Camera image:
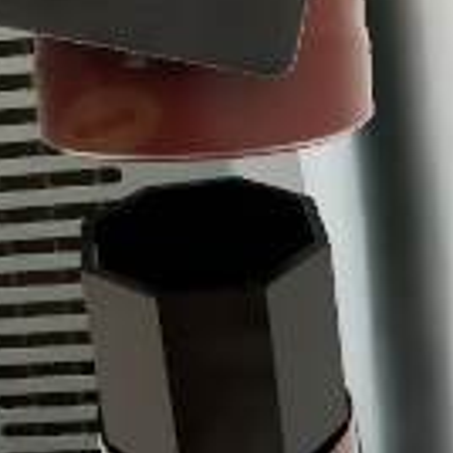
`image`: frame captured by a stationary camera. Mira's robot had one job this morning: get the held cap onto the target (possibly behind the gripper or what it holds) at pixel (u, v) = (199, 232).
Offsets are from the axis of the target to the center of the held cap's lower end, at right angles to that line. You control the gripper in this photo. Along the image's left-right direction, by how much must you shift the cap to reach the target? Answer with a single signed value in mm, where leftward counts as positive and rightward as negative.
+1.7 mm
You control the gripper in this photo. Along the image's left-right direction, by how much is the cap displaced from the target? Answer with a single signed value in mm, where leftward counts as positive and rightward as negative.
-1.7 mm
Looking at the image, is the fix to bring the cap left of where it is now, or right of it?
The fix is to bring it left.
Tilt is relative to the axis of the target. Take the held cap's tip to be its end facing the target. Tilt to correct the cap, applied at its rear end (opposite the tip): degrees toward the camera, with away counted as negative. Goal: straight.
15.5°
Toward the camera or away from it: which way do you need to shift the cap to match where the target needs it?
Away
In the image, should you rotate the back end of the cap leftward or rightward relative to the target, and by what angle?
Leftward, 2.4°
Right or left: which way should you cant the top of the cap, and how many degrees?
Left, 2.4 degrees
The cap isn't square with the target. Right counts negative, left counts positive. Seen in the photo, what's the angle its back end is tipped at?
-2.4°
